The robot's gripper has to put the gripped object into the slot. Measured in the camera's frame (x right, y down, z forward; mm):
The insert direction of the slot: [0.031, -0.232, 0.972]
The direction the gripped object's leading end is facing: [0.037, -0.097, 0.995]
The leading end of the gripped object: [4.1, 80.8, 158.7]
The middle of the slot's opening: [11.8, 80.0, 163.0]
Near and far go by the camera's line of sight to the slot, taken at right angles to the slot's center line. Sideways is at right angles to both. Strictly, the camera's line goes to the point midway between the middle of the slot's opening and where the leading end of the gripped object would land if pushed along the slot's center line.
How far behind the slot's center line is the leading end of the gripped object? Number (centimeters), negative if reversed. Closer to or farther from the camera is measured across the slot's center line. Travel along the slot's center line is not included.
-0.05
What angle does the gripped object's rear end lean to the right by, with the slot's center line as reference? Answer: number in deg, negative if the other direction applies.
0
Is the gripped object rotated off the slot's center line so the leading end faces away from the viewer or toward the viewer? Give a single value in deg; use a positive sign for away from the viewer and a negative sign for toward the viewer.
8
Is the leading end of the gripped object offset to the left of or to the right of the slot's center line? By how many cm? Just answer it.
left, 0.76 cm
